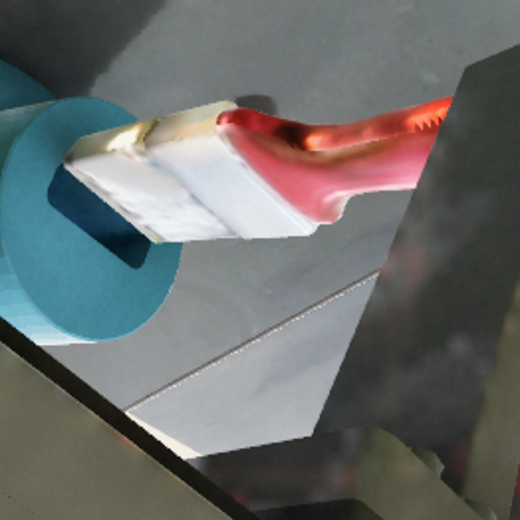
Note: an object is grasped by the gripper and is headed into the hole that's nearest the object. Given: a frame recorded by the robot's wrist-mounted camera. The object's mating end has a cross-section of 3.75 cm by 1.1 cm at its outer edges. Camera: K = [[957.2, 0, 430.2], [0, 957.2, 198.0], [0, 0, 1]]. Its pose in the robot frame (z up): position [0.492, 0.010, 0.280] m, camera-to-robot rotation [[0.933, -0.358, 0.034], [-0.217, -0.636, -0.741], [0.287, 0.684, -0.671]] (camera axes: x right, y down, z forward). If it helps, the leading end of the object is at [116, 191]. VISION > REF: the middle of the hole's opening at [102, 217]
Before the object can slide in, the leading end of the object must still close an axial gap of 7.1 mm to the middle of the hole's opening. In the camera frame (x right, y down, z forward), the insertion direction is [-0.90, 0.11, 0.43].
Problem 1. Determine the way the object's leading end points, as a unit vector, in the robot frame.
[-0.66, -0.41, -0.63]

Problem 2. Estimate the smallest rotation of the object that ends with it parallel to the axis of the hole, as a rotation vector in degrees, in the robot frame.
[5, 13, -14]

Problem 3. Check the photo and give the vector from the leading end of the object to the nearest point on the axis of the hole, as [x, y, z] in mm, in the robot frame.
[-1.3, -5.0, 4.4]

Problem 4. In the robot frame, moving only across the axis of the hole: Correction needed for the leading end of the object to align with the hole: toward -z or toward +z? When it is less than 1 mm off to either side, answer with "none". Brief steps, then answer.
Move toward the bottom of the picture ≈ 6.7 mm, along [-0.23, -0.69, 0.69]
Move further from the camera ≈ 0.5 mm, along [0.46, -0.70, -0.55]
z: 6.7 × 0.69 + 0.5 × -0.55 = 4.3 mm
So: +z

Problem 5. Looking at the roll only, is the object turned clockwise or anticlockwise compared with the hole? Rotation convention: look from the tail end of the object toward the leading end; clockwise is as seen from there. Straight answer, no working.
clockwise

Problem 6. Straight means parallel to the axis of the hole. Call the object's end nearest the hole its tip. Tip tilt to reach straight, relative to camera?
19° toward the camera.

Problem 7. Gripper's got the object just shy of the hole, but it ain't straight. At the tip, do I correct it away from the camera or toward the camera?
Toward
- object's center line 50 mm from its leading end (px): [213, 176]
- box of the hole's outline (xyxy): [42, 156, 154, 274]
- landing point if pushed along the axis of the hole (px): [97, 194]
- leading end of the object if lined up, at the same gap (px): [121, 215]
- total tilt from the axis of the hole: 19°
